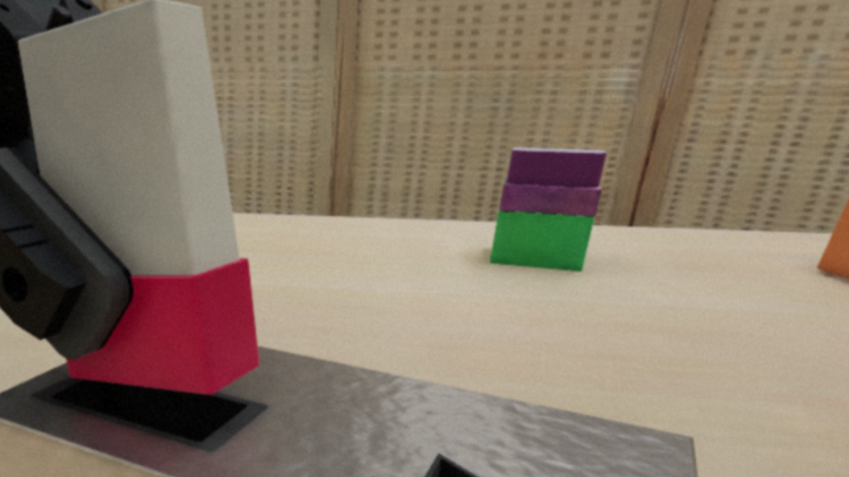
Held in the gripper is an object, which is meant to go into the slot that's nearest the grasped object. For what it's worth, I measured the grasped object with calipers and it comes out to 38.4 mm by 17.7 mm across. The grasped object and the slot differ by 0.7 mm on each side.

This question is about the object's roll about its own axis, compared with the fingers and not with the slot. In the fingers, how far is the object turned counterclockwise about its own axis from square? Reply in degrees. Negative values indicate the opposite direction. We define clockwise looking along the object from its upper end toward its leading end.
-2
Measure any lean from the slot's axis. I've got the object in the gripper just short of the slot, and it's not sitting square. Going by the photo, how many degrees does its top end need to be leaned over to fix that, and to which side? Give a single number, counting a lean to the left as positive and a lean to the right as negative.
-6°
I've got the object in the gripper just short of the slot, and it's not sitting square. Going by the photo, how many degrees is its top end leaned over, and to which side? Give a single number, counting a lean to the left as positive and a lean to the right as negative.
6°
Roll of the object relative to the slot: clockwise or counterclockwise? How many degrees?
Clockwise, 3°
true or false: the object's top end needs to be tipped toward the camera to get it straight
true
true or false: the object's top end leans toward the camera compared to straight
false
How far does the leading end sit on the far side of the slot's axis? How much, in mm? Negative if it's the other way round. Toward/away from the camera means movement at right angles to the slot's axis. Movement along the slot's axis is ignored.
-2
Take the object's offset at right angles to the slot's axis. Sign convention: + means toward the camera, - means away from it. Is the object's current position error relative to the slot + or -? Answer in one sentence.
The error is +.
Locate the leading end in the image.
(162, 371)
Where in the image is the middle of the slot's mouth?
(148, 401)
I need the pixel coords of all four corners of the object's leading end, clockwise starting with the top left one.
(68, 377), (123, 353), (261, 365), (211, 395)
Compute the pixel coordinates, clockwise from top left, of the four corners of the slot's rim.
(48, 397), (106, 368), (249, 405), (200, 442)
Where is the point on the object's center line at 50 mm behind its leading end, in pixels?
(120, 115)
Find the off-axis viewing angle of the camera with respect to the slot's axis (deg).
64°
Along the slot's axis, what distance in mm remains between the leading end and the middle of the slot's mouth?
8 mm
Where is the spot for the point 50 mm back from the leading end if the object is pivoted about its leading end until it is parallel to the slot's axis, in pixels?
(149, 113)
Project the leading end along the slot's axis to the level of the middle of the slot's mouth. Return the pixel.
(163, 404)
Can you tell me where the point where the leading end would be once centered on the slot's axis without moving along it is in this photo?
(146, 368)
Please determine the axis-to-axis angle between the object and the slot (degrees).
9°
